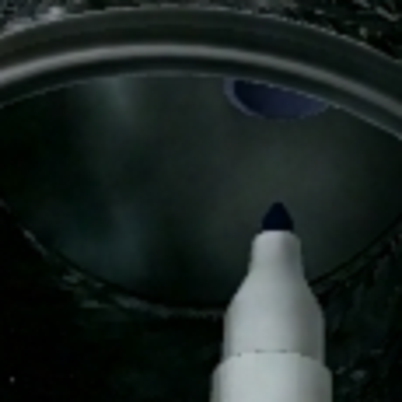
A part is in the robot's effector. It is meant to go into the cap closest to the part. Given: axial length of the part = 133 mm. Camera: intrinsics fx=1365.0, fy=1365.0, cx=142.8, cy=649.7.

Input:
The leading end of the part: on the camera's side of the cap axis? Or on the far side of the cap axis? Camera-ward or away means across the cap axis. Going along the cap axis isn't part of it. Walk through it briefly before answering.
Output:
Leading end at [277, 205], cap at [282, 86]
Gap along the axis ≈ 16.4 mm
Pushed straight in, it lands at [281, 98]
Its miss has a component of 12.7 px away from the camera
Scale that way ≈ 4.59 px/mm
Offset = 12.7 / 4.59 = 2.8 mm
Answer: Far side
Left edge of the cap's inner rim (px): [232, 86]
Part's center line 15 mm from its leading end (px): [274, 303]
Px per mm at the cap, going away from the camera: 4.7
